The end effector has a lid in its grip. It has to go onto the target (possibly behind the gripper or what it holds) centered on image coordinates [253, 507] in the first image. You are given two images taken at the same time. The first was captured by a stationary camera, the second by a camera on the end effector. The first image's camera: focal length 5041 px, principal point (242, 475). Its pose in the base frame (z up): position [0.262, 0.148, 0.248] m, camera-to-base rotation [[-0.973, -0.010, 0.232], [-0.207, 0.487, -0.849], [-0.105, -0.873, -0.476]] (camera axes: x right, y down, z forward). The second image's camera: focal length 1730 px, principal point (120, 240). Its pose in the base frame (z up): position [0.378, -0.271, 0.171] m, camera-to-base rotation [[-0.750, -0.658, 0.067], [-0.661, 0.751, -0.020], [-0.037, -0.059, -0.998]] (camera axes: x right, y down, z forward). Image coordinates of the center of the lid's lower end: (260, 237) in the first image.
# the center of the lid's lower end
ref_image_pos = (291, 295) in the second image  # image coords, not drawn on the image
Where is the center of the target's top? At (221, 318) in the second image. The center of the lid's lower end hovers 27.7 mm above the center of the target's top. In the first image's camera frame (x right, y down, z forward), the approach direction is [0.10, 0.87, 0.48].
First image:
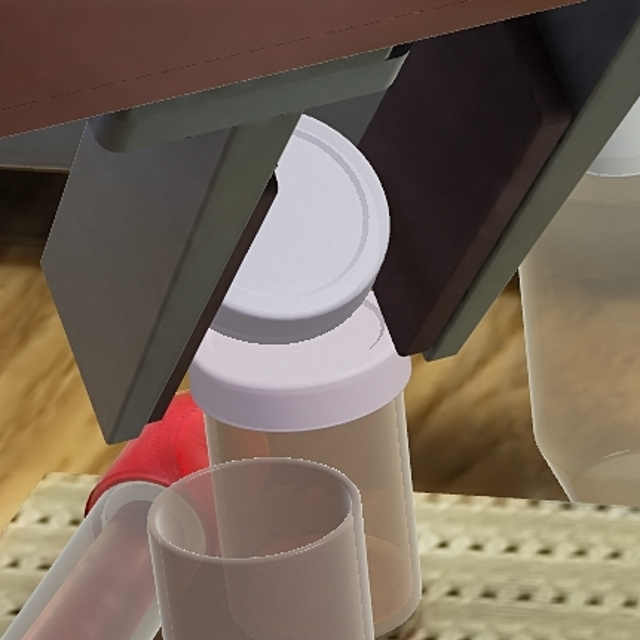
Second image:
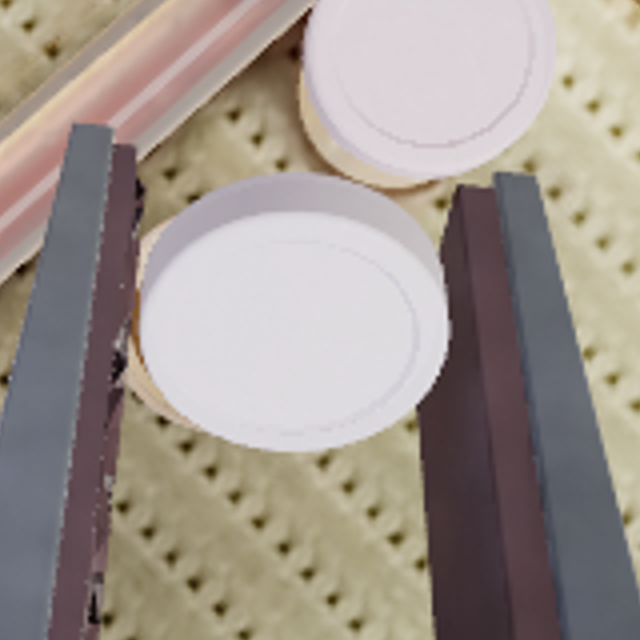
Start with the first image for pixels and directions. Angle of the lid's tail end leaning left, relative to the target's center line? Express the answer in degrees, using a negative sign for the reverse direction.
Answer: -15

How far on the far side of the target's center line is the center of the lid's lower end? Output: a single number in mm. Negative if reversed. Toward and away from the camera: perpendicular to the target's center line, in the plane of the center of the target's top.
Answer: 3.5

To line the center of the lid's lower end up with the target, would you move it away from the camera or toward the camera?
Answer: Toward

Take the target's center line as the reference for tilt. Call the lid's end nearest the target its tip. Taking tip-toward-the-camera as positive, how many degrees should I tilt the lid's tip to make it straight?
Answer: 37 degrees
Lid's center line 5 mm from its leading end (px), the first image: (271, 213)
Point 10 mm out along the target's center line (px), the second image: (223, 317)
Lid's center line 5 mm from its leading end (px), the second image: (293, 336)
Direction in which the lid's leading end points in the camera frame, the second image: [0.06, -0.59, 0.81]
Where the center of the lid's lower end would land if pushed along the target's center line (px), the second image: (273, 303)
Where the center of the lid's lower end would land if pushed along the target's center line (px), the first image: (289, 486)
